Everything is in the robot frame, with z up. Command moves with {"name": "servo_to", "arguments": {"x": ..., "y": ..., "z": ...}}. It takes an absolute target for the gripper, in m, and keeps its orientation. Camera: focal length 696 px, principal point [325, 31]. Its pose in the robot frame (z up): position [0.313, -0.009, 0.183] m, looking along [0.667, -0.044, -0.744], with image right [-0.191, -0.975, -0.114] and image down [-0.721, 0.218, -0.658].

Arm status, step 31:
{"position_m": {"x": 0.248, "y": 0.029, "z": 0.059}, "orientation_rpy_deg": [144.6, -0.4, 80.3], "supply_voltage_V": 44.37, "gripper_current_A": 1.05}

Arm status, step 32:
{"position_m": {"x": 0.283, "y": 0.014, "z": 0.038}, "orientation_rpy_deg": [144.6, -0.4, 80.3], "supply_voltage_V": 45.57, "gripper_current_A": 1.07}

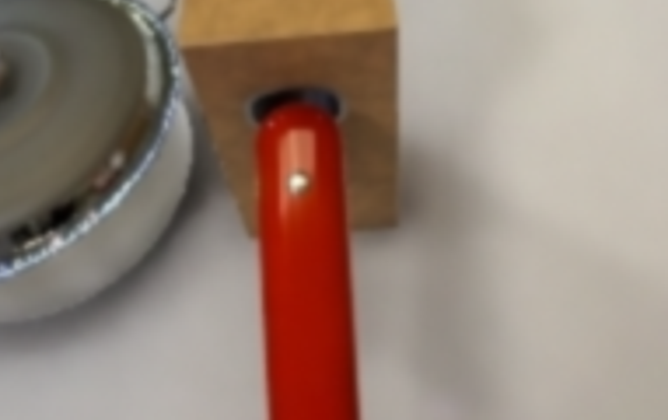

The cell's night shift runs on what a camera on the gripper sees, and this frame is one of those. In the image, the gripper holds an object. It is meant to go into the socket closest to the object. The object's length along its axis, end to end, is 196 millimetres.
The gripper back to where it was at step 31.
{"name": "servo_to", "arguments": {"x": 0.248, "y": 0.029, "z": 0.059}}

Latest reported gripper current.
1.07 A
